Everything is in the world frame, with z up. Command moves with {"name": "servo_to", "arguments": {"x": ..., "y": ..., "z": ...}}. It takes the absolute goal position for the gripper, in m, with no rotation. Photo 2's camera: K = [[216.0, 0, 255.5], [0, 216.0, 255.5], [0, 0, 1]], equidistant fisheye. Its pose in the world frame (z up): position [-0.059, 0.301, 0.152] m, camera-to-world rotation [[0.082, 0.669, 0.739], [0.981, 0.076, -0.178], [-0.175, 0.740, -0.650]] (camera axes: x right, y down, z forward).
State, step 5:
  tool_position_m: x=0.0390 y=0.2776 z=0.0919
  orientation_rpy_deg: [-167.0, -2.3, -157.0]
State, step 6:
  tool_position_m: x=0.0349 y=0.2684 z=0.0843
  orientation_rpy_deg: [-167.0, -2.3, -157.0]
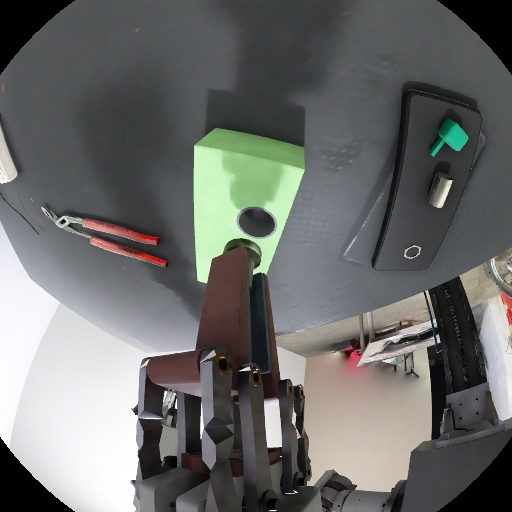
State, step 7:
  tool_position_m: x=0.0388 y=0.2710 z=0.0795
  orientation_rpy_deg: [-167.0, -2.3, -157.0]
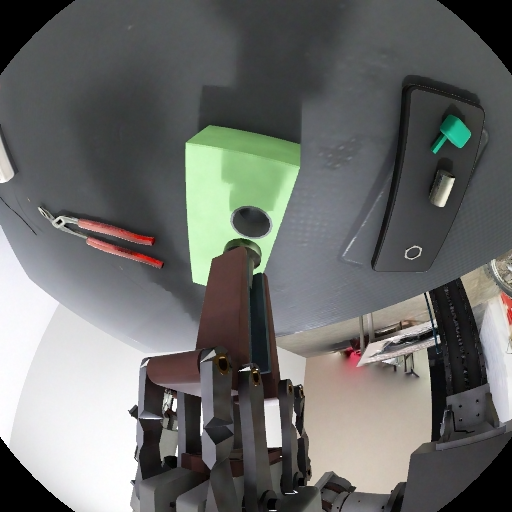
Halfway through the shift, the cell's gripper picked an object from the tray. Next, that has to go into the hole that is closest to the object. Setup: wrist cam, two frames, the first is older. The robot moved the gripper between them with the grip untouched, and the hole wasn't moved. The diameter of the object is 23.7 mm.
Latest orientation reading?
[-167.0, -2.3, -157.0]

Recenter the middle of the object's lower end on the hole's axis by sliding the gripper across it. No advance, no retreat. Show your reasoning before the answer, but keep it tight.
Now at x=0.0388 y=0.2710 z=0.0795
Move by x=-0.0044 y=0.0014 z=0.0000
x: 0.0388 - 0.0044 = 0.0344
y: 0.2710 + 0.0014 = 0.2724
z: 0.0795 + 0.0000 = 0.0795
Final answer: {"name": "servo_to", "arguments": {"x": 0.0344, "y": 0.2724, "z": 0.0795}}
